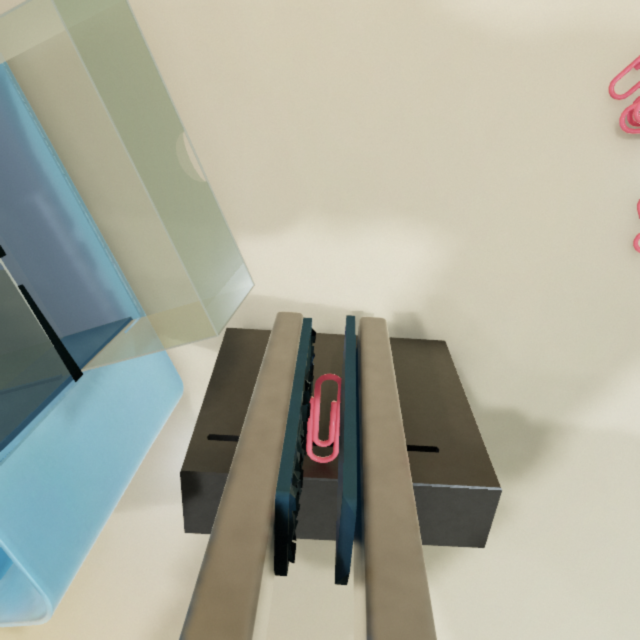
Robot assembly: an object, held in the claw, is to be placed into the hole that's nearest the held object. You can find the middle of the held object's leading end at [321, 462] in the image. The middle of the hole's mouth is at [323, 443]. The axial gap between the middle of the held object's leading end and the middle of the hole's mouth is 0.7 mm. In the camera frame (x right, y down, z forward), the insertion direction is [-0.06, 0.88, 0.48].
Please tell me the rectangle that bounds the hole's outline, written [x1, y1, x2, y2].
[306, 439, 341, 447]

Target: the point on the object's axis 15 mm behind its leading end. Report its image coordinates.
[324, 419]

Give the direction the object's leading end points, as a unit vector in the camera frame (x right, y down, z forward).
[-0.04, 0.84, 0.54]

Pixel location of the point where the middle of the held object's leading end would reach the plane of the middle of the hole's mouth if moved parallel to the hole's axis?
[321, 464]

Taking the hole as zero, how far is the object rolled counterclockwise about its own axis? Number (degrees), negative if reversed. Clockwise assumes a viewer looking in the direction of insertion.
-1

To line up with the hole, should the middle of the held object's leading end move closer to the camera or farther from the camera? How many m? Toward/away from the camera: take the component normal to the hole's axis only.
0.0081 m farther

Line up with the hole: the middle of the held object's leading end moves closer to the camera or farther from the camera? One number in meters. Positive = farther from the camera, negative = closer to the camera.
0.0081

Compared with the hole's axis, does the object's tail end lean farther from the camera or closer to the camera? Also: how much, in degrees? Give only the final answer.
4° closer

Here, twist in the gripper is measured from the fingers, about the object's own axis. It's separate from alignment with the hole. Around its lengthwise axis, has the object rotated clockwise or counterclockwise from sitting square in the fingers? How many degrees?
2° counterclockwise
